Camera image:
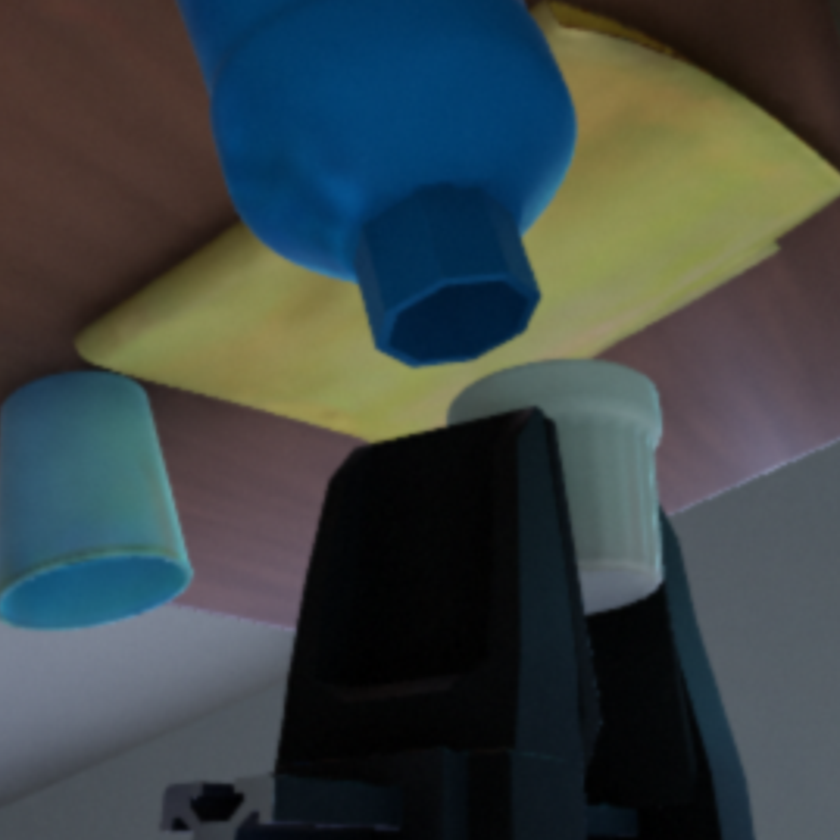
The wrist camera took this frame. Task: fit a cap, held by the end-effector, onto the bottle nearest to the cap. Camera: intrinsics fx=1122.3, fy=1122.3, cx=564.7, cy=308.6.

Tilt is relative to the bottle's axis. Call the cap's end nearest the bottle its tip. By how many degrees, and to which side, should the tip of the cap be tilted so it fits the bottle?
11° to the left

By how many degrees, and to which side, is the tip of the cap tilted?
11° to the right

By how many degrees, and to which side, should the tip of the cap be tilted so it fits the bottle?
11° to the left

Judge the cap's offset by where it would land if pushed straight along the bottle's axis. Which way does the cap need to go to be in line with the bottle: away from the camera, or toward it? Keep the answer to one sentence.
It needs to go toward the camera.

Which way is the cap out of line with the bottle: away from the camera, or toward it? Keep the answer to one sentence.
It is out of line away from the camera.

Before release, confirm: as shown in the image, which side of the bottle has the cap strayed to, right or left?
Right

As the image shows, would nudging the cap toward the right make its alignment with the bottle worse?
Yes

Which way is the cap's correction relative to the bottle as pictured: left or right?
Left
